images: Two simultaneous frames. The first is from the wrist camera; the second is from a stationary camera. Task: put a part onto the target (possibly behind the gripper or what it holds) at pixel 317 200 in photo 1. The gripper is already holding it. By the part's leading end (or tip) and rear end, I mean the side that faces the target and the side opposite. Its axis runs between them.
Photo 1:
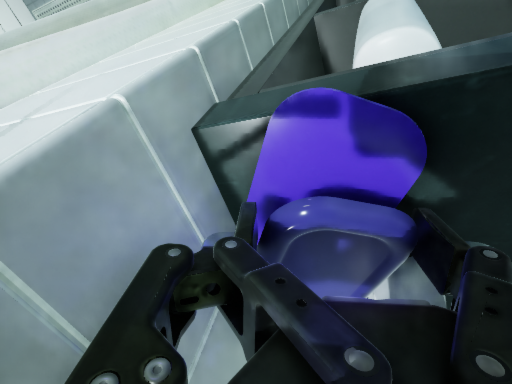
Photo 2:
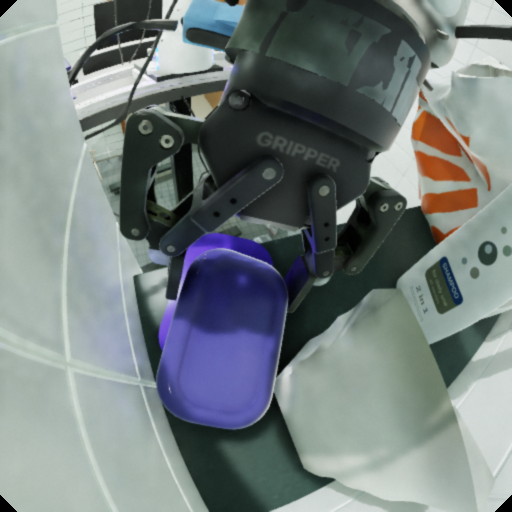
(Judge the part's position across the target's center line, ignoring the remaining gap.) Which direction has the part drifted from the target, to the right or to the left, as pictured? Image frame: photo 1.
It has drifted to the right.

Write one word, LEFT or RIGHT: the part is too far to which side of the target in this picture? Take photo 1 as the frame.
RIGHT

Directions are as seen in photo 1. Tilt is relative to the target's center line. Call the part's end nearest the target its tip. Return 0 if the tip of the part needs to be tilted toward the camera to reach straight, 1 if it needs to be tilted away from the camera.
1

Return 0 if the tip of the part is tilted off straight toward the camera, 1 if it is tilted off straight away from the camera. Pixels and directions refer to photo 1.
0

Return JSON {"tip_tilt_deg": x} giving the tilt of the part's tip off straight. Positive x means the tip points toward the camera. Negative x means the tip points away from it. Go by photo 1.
{"tip_tilt_deg": 7}

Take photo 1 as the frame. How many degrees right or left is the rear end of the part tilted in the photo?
13° right.

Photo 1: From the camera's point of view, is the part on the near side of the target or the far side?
The far side.

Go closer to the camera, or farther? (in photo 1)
Closer.
